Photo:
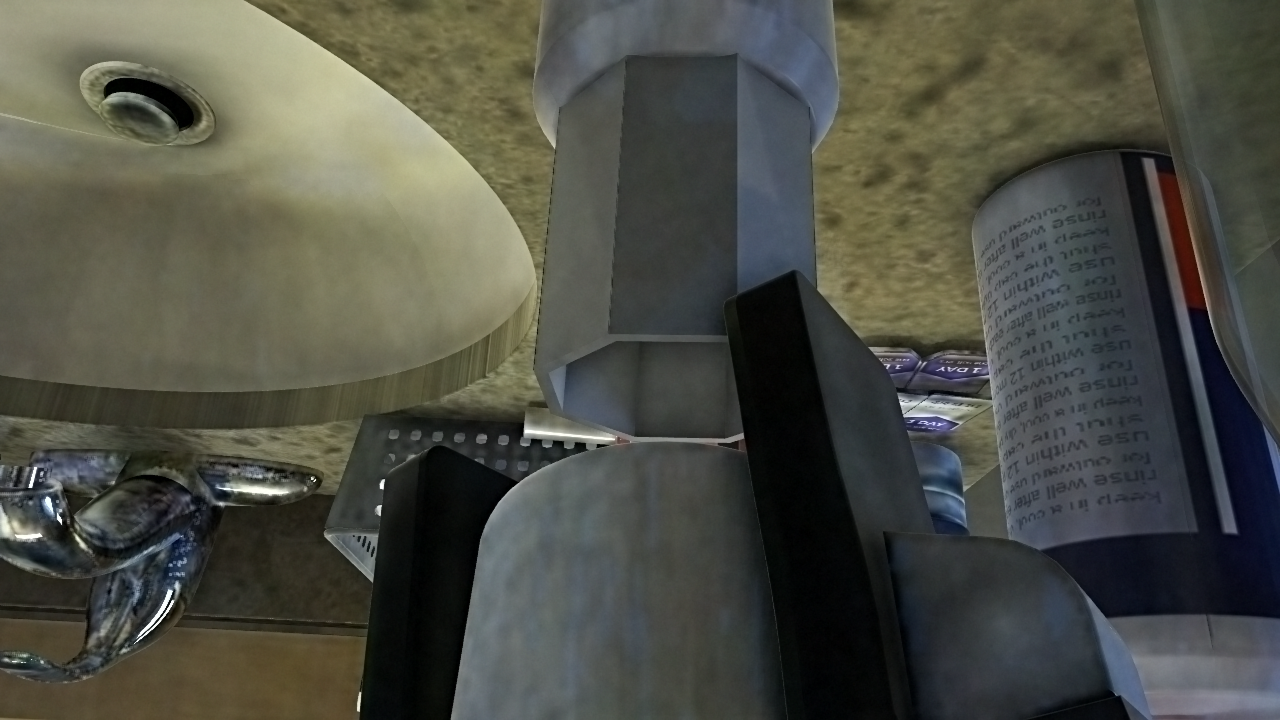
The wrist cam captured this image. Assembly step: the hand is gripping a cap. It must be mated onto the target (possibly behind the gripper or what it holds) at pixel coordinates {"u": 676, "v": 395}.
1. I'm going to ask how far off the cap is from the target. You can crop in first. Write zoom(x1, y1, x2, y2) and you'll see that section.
zoom(420, 90, 1050, 720)
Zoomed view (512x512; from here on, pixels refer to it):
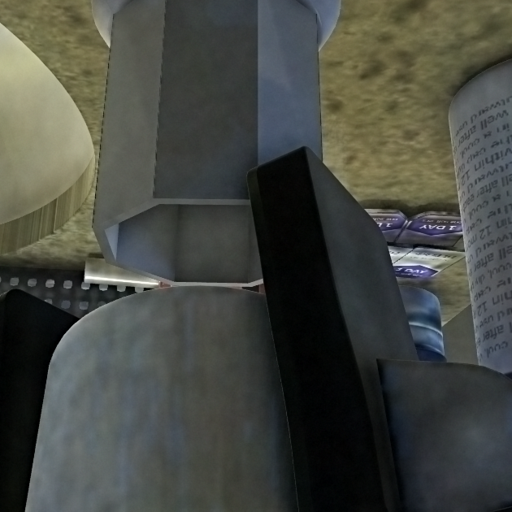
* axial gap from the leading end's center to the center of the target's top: 1.58 cm
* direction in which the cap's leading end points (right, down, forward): [0.05, -0.70, 0.71]
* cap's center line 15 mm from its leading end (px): (196,492)

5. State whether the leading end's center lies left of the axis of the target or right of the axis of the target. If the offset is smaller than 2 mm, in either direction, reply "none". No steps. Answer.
none

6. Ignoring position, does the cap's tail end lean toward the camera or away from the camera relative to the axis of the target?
toward

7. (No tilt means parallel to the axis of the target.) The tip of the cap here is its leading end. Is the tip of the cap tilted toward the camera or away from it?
away
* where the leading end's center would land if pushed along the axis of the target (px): (204,248)
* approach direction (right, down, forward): [0.04, -0.91, 0.42]
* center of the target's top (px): (208,248)
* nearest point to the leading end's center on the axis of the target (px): (204,371)
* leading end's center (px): (200,371)
